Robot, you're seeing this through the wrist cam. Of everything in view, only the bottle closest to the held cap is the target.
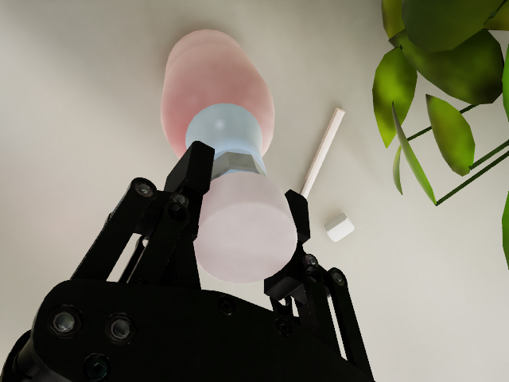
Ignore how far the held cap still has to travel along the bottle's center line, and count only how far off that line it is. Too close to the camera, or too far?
Too close.
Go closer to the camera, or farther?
Farther.
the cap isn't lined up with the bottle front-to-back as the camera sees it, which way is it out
forward, toward the camera
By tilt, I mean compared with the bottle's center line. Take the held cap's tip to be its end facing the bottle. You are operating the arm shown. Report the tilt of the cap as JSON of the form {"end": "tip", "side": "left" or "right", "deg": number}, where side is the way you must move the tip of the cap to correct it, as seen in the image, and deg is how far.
{"end": "tip", "side": "left", "deg": 2}
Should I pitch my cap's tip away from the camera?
Yes.
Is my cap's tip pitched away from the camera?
No.
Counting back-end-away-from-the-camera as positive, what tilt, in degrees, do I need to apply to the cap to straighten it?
-4 degrees
